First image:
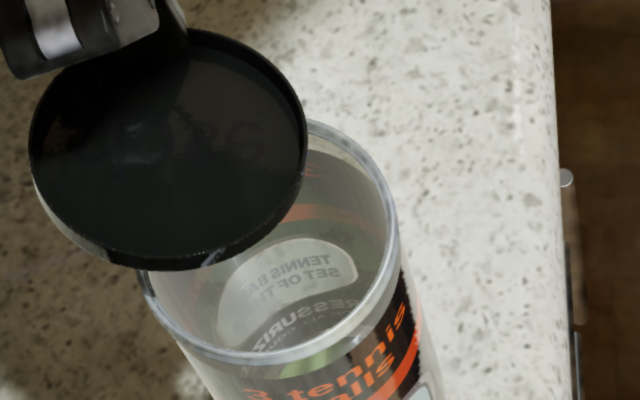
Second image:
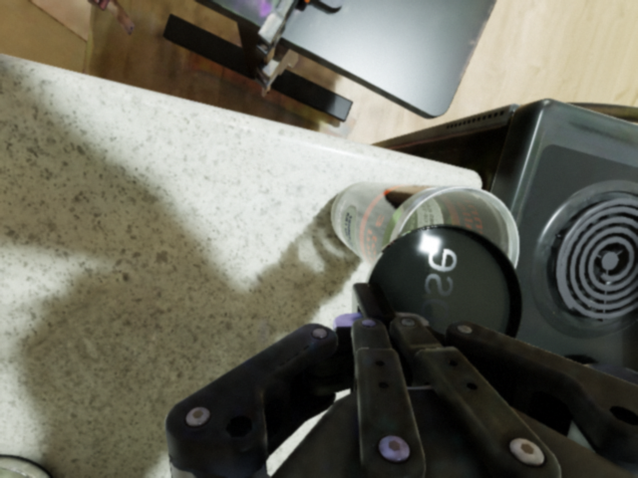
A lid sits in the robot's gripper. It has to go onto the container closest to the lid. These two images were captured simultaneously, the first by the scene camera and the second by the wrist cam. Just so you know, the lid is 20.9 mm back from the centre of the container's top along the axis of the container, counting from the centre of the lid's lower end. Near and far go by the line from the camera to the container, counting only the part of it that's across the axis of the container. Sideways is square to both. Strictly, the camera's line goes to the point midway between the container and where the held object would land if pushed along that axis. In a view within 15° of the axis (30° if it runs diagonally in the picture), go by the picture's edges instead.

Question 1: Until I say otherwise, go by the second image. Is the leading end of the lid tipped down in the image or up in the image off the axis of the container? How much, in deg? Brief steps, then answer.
Leading end at [438, 302]
10 mm back along its center line: [447, 305]
If it were straight, that would be at [448, 309]
The difference has a component of 2.8 px up in the image
At about 2.13 px/mm, that's 2.8 / 2.13 = 1.3 mm
Its back end leans asin(1.3 / 10) = 7° that way, so its leading end points down in the image
Answer: Down, 7°
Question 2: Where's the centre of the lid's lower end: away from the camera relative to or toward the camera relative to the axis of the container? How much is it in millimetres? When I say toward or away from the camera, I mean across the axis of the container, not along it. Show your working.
The second image: leading end at [438, 302], container at [457, 255]
The first image: leading end at [169, 154], container at [261, 231]
Let g be the gap along the axis, d the offset away from the second image's camera, and s the offset downward in the second image
s ≈ 26.2 mm
In the second image it looks 1.5 mm out along the axis: 0.54 g + 0.84 d - 0.1 s = 1.5
In the first image it looks 30.4 mm out along the axis: 0.44 g - 0.67 d + 0.59 s = 30.4
Solving: g = 20.9 mm, d = -8.6 mm
Answer: Toward, 8.6 mm
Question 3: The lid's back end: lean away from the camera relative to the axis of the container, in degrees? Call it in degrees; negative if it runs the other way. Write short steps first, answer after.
If it were straight, the lid would be seen about 34° from end-on
It's seen about 23° from end-on
Its back end leans 34 - 23 = 11° toward the camera, so its leading end points away from the camera
Answer: -11
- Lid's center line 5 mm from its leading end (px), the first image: [168, 144]
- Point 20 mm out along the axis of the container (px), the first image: [248, 202]
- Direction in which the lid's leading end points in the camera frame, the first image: [-0.02, 0.53, 0.85]
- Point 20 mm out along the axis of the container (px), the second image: [478, 264]
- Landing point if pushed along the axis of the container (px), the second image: [420, 288]
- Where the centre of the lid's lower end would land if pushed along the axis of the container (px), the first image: [186, 185]
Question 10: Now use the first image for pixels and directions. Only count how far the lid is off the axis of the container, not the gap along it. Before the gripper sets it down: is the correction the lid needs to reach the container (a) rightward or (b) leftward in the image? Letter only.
a
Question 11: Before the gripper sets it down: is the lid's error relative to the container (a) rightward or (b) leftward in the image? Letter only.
b
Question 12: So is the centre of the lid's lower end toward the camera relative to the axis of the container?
No
